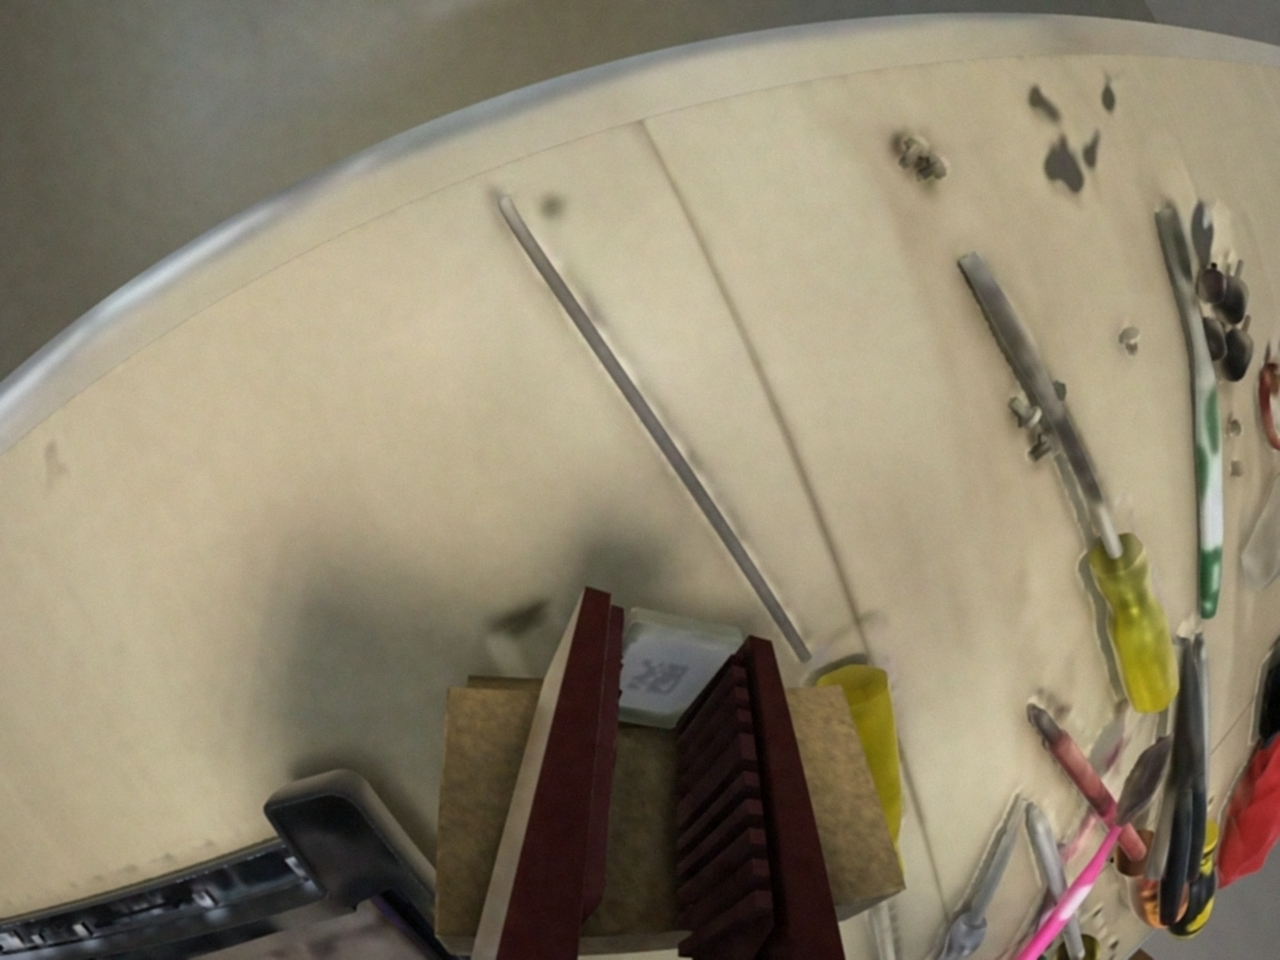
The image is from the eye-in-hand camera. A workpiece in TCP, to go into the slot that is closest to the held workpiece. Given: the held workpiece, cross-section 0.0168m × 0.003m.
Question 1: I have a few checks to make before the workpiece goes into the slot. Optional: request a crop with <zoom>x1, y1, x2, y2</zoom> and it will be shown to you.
<zoom>560, 590, 760, 790</zoom>
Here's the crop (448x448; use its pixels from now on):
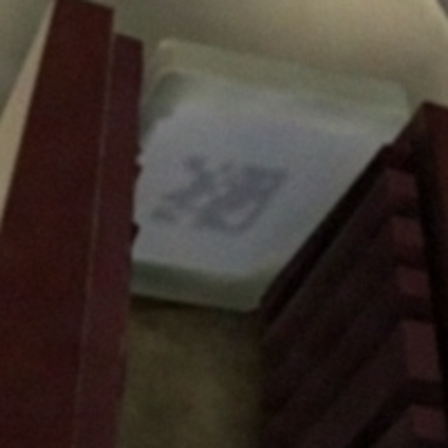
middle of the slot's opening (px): (145, 288)
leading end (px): (147, 282)
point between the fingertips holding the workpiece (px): (211, 174)
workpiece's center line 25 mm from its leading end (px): (287, 84)
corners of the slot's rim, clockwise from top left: (28, 267), (254, 266), (261, 307), (30, 309)
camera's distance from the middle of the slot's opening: 10.8 cm
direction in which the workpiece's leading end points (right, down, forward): [-0.36, 0.75, 0.56]
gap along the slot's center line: 2.1 mm
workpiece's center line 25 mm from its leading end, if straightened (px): (212, 83)
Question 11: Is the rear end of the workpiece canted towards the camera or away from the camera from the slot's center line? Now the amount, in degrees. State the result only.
away, 5 degrees
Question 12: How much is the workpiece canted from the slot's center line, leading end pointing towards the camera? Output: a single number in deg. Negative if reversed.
+5
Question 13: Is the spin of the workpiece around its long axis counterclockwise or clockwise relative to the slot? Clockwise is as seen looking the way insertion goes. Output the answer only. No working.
clockwise
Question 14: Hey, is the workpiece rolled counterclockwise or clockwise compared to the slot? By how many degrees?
clockwise, 4 degrees
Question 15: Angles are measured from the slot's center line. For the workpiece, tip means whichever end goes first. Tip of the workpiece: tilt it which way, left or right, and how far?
10° to the right
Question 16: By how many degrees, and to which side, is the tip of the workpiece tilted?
10° to the left
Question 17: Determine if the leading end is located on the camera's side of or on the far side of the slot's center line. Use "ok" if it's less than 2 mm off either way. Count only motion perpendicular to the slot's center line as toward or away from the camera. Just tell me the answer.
ok
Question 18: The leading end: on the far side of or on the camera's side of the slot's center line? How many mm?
camera's side, 0.6 mm
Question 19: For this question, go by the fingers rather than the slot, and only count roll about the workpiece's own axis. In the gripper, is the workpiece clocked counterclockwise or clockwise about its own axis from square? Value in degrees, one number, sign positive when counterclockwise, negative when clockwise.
+6
